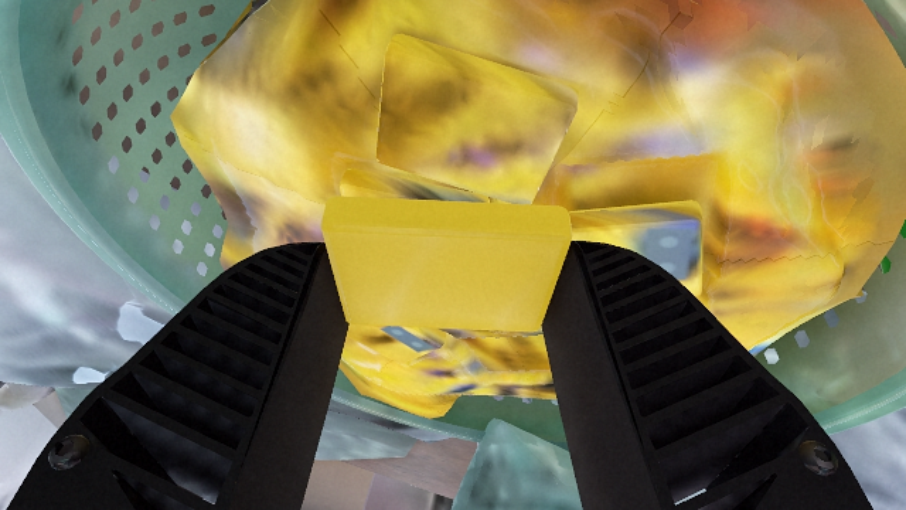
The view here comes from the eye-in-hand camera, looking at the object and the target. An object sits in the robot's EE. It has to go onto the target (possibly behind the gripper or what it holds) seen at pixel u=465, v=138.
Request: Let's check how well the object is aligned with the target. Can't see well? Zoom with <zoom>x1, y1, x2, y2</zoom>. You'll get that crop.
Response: <zoom>200, 0, 700, 500</zoom>
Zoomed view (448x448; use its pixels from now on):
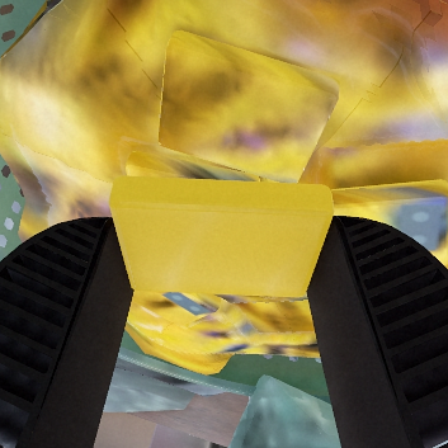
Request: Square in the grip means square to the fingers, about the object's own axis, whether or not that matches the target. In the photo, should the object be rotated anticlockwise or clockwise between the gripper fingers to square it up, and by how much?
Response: It should be rotated 1.6° anticlockwise between the fingers.
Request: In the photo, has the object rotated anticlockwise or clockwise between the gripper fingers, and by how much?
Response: It has rotated 1.6° clockwise between the fingers.
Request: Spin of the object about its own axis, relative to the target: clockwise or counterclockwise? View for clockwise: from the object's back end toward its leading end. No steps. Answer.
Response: Counterclockwise
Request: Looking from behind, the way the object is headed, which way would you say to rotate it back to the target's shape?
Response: Clockwise.
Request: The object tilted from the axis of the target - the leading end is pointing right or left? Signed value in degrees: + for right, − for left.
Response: -10.8
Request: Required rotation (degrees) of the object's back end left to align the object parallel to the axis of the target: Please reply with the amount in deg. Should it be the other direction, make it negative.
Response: 10.8
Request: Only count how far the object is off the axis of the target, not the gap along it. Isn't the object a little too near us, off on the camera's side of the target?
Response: No
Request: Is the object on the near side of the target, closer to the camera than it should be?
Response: No
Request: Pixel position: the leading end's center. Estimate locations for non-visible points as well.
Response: (220, 229)
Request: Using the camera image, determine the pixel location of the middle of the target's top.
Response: (238, 124)
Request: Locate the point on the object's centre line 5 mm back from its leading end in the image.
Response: (220, 249)
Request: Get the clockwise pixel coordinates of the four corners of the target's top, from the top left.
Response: (164, 41), (341, 96), (295, 189), (155, 147)
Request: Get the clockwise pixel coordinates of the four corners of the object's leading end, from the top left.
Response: (112, 171), (333, 181), (303, 274), (134, 266)
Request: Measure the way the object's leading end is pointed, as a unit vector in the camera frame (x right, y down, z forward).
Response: [0.03, -0.80, 0.61]
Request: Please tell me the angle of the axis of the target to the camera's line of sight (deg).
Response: 40.7
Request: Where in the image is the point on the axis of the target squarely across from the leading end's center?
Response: (207, 219)
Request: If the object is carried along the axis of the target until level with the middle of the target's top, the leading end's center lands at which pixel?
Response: (248, 135)
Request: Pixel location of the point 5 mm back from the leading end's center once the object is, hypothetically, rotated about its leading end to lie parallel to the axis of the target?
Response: (215, 249)
